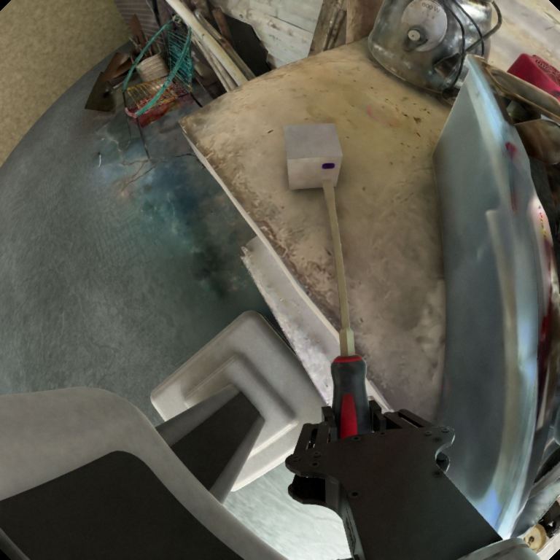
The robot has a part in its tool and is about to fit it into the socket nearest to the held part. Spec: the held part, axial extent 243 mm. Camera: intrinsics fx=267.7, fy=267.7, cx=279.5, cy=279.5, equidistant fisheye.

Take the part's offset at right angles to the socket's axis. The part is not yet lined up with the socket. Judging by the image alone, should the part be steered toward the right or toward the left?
Toward the right
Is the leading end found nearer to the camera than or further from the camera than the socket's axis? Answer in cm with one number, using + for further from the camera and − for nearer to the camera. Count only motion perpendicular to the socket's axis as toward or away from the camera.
+0.02
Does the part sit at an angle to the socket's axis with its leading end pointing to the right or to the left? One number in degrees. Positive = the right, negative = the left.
0
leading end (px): [326, 179]
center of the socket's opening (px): [328, 166]
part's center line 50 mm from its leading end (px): [335, 235]
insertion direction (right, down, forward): [-0.07, -0.98, 0.21]
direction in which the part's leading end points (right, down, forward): [-0.07, -0.98, 0.20]
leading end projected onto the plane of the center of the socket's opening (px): [324, 166]
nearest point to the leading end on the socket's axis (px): [330, 178]
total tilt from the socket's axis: 1°
